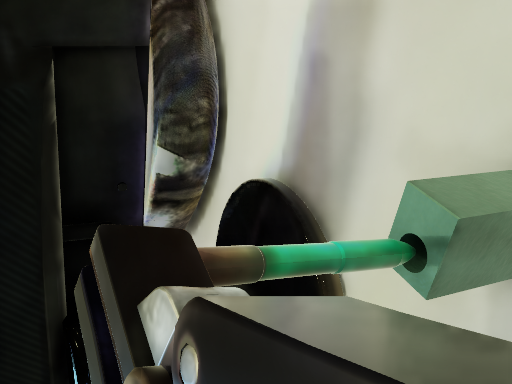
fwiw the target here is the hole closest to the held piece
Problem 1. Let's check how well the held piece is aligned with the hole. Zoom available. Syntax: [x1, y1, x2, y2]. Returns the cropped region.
[320, 170, 470, 320]
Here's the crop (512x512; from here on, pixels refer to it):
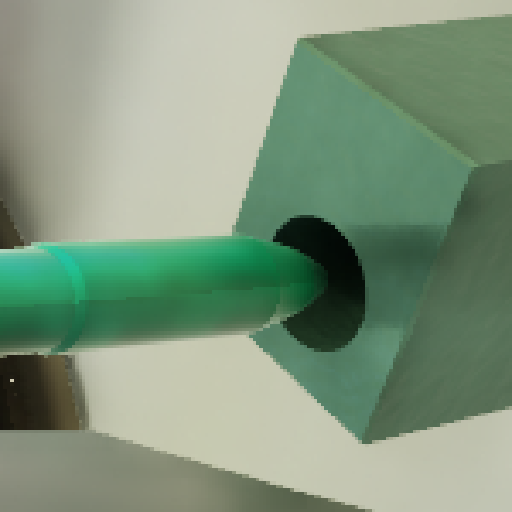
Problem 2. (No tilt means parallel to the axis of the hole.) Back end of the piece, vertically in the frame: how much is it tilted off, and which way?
3.6°, up
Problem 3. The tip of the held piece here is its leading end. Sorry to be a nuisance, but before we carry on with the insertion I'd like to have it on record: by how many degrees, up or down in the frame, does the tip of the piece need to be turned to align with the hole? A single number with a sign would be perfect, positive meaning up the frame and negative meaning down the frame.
+3.6°
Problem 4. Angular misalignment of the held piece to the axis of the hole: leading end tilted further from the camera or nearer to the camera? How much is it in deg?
13.4° further
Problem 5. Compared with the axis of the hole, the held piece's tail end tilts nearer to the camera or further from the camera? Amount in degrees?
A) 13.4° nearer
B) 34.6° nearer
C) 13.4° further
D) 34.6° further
A
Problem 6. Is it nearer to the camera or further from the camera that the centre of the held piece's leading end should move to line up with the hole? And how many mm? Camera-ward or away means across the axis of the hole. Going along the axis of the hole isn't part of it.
1.8 mm further
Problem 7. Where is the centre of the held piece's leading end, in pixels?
(316, 278)
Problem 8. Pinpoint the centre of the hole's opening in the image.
(314, 283)
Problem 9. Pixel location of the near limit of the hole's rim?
(363, 274)
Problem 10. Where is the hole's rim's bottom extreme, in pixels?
(331, 351)
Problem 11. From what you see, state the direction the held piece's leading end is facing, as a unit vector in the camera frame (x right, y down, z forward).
[0.78, 0.03, 0.63]
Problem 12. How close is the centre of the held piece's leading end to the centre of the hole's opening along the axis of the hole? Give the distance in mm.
1.2 mm
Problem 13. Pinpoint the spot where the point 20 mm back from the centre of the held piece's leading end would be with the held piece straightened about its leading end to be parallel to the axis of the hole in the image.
(166, 306)
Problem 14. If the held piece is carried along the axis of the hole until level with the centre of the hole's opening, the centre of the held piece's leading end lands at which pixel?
(325, 276)
